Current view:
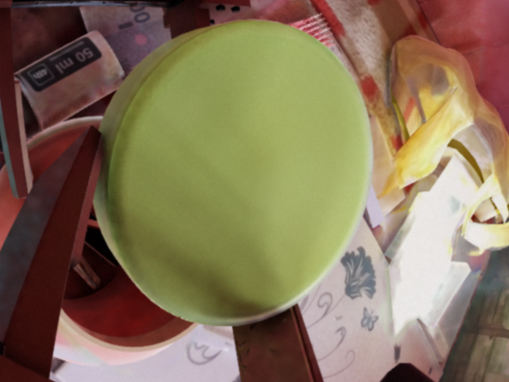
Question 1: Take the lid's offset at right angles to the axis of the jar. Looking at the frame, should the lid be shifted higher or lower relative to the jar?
Lower

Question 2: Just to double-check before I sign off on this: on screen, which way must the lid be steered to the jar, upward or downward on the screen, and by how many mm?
Downward, 26 mm

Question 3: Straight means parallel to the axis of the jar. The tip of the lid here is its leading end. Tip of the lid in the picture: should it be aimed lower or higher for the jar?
lower

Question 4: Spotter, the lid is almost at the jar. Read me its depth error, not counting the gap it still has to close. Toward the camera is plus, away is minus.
-10 mm

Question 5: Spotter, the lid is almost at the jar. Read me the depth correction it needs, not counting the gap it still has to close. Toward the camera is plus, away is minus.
+10 mm

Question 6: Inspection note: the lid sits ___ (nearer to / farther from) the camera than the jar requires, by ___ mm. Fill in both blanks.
Farther from, 10 mm

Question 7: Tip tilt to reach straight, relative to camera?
3.2° toward the camera.
